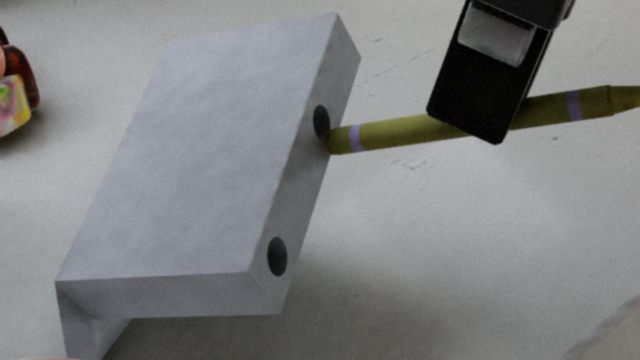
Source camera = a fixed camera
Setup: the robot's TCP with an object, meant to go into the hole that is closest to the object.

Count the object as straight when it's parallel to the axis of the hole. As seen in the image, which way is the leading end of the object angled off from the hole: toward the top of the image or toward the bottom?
bottom
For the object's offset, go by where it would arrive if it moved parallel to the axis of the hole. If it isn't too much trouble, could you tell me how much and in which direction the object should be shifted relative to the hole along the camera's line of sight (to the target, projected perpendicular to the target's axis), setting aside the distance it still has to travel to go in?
3 mm toward the camera
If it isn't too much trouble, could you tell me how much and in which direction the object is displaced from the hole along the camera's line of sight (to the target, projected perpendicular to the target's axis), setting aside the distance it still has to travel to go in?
3 mm away from the camera
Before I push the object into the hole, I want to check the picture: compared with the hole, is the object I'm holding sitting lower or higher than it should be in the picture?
lower
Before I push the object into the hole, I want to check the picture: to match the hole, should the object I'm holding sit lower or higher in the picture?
higher
